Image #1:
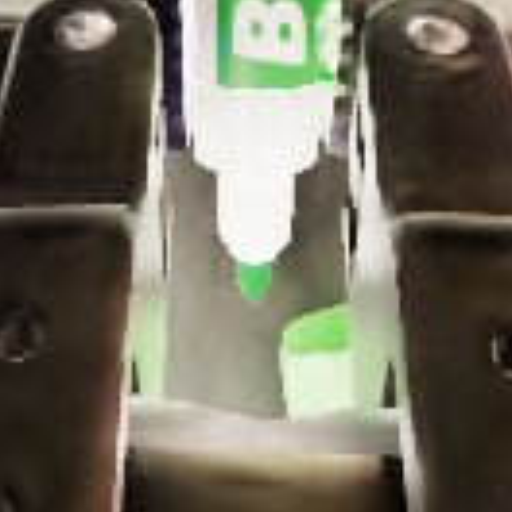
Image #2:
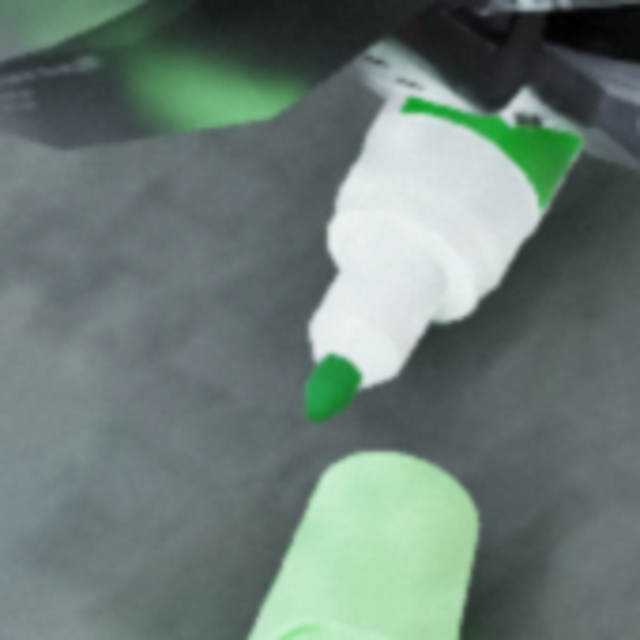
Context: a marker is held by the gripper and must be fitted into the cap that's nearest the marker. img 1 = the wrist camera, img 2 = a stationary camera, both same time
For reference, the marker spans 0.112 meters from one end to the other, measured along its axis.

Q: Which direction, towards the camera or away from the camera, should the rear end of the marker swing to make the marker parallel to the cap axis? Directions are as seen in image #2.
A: away

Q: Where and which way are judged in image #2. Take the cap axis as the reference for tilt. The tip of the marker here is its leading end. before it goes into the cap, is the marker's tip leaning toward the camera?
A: no

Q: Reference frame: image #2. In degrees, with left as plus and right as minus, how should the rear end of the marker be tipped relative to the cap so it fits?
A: +10°

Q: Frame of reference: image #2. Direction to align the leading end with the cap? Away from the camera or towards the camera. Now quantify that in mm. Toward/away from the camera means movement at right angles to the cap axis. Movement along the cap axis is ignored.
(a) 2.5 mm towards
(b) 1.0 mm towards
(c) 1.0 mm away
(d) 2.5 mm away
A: c
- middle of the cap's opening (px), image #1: (334, 328)
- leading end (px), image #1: (254, 299)
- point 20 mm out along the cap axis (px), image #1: (301, 178)
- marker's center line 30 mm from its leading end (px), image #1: (256, 71)
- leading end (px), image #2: (313, 418)
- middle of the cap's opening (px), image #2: (397, 511)
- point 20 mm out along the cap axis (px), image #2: (444, 360)
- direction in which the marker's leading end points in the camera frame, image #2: [-0.38, 0.74, -0.56]
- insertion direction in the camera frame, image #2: [-0.16, 0.70, -0.70]
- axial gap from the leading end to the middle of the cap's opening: 6.9 mm
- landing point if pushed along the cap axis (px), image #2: (296, 471)
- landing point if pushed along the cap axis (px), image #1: (265, 353)

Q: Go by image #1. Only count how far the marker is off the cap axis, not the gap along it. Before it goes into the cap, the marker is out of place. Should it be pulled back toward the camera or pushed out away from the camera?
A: Pushed out
